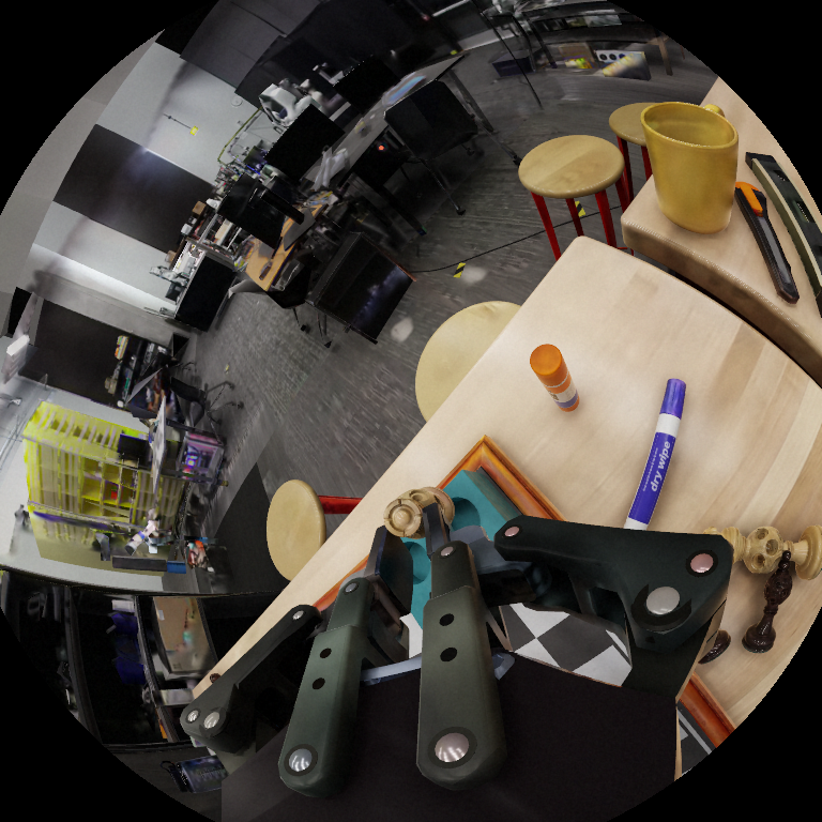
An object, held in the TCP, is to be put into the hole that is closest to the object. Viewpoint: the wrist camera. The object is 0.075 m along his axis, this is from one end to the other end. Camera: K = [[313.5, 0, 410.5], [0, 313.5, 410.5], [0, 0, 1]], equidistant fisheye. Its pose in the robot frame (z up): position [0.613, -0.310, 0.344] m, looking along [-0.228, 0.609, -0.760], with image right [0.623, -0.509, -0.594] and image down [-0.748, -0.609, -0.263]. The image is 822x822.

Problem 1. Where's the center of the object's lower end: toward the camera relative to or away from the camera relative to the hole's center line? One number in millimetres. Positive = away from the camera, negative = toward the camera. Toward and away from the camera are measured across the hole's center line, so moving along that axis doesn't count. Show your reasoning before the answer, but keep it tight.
Leading end at (430, 510), hole at (457, 521)
Gap along the axis ≈ 21.7 mm
Pushed straight in, it lands at (447, 510)
Its miss has a component of 9.5 px away from the camera
Scale that way ≈ 1.31 px/mm
Offset = 9.5 / 1.31 = 7.3 mm
=> 7.3
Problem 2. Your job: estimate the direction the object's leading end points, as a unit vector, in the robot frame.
[-0.29, 0.29, -0.91]
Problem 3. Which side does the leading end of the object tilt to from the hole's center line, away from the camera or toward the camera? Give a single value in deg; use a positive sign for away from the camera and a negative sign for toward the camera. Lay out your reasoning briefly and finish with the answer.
If it were straight, the object would be seen about 33° from end-on
It's seen about 9° from end-on
Its back end leans 33 - 9 = 24° toward the camera, so its leading end points away from the camera
=> 24
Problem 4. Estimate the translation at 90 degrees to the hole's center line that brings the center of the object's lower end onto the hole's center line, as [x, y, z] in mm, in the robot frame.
[1.0, -10.4, 0.0]
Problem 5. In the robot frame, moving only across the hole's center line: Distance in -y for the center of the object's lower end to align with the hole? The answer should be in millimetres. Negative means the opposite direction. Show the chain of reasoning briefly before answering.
Move down in the image ≈ 7.4 mm, along [-0.63, -0.78, 0.00]
Move away from the camera ≈ -7.3 mm, along [-0.78, 0.63, 0.00]
y: 7.4 × -0.78 + -7.3 × 0.63 = -10.4 mm
=> 10.4
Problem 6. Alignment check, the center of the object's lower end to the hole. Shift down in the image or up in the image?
down
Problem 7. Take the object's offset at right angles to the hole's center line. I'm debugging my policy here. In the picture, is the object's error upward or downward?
Upward
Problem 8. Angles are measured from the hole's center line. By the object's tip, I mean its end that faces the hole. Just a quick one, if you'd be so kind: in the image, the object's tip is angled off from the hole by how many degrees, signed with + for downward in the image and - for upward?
-2°
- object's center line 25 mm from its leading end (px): (423, 512)
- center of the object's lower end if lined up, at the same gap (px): (440, 522)
